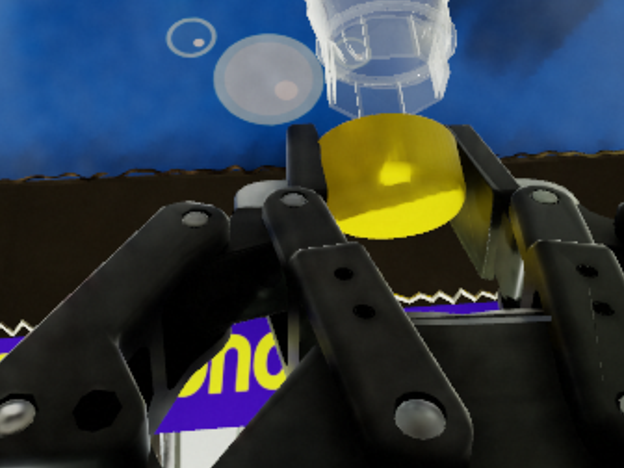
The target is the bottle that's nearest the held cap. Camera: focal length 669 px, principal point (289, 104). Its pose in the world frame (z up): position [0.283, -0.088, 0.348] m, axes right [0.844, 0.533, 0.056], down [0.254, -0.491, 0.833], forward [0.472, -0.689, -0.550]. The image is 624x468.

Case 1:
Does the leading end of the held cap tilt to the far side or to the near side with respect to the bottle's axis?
far side

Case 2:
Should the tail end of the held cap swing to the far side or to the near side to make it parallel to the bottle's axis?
far side

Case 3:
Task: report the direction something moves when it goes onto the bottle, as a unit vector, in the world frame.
[0.00, 0.00, -1.00]

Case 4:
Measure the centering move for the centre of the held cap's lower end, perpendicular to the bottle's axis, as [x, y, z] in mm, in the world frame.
[-3.9, 9.2, 0.0]

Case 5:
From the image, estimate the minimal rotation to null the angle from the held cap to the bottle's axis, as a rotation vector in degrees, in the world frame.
[2, 2, 0]

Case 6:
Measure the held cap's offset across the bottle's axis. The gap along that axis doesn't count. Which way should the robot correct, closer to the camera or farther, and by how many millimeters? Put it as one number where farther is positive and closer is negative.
-9.3 mm

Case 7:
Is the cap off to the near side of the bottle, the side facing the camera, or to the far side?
far

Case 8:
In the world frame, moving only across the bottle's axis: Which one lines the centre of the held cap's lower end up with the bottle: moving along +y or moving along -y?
+y

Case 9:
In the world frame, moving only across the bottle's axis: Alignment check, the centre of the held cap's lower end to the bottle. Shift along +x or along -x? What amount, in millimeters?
3.9 mm -x
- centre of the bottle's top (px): (388, 90)
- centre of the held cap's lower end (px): (383, 152)
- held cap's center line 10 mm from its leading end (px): (388, 188)
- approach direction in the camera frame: [-0.06, -0.83, 0.55]
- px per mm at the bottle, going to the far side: 2.3
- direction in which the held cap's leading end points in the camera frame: [-0.04, -0.80, 0.60]

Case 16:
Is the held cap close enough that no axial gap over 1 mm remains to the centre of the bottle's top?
no
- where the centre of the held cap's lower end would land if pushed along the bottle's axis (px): (377, 112)
